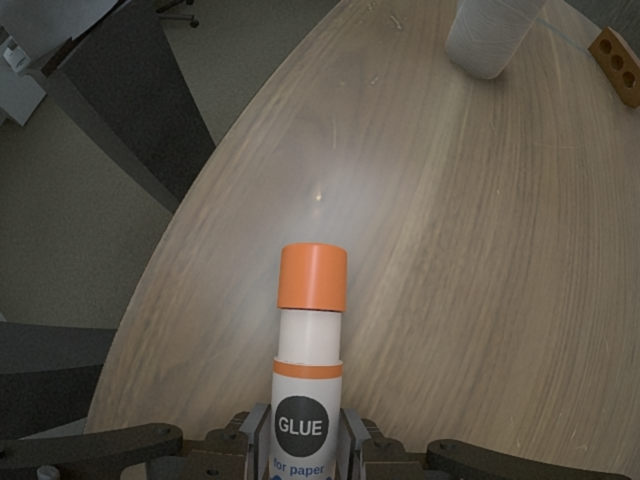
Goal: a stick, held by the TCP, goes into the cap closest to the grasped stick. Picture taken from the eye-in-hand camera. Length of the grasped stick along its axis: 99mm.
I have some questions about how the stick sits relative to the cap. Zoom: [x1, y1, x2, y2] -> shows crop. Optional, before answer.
[200, 220, 460, 480]
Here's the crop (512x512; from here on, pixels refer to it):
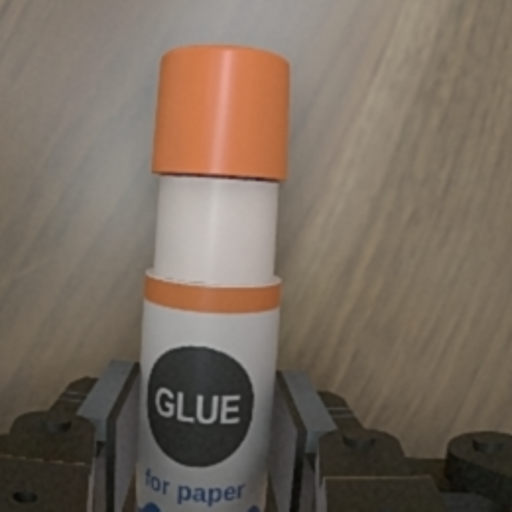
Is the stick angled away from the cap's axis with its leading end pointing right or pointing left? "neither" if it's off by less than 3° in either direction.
neither
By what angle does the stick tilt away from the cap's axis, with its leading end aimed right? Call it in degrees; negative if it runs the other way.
0
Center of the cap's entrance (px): (219, 177)
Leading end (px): (219, 180)
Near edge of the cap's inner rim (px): (219, 175)
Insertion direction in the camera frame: [0.05, -0.96, 0.27]
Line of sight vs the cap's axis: 88°
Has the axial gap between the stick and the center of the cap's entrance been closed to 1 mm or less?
Yes
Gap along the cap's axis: 1 mm
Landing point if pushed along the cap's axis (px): (219, 177)
